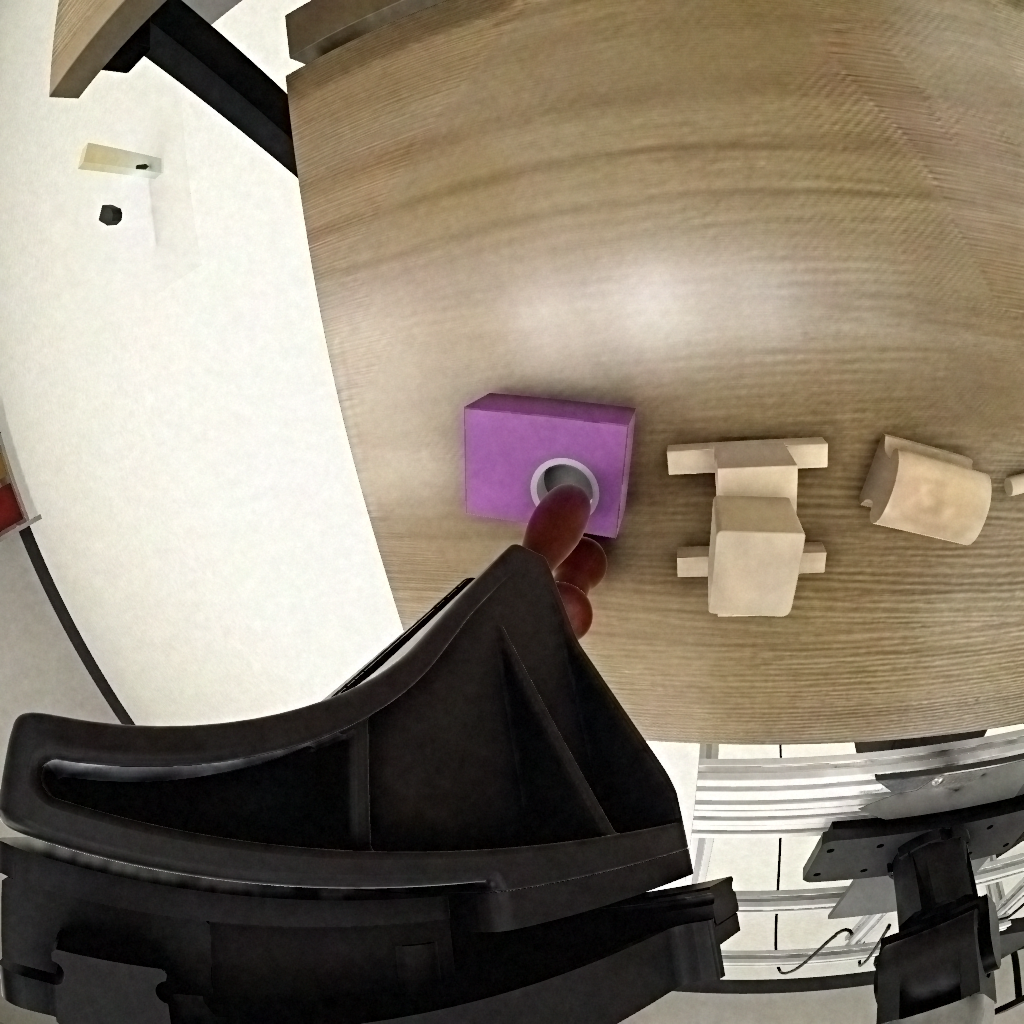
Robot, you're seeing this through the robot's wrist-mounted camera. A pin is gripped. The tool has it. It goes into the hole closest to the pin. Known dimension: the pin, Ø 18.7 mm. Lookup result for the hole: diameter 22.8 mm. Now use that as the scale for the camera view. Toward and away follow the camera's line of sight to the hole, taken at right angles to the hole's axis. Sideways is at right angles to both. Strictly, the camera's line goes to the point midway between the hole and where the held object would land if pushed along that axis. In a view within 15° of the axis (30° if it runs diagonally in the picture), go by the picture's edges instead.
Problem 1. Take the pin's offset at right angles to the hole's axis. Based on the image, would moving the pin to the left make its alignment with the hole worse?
No
